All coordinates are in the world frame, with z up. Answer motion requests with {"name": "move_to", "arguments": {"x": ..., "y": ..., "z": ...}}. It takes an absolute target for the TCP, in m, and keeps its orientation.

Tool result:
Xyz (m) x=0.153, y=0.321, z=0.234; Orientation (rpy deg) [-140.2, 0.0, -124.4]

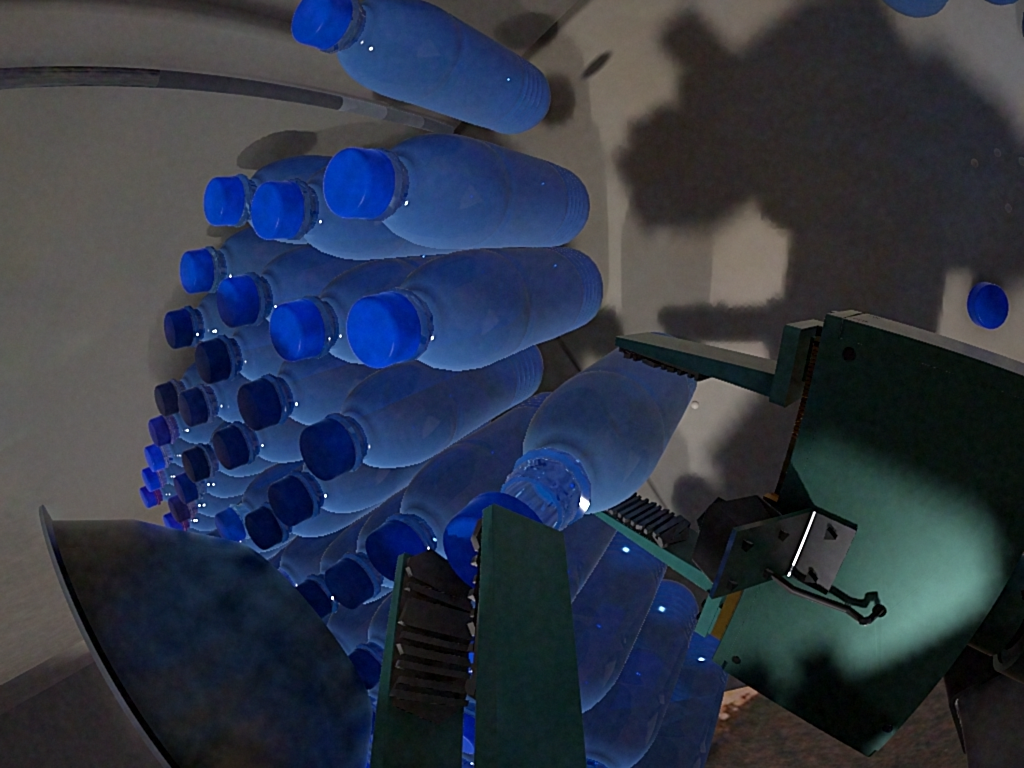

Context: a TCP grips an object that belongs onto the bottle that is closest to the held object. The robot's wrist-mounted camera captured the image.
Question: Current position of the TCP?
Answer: x=0.153, y=0.321, z=0.234
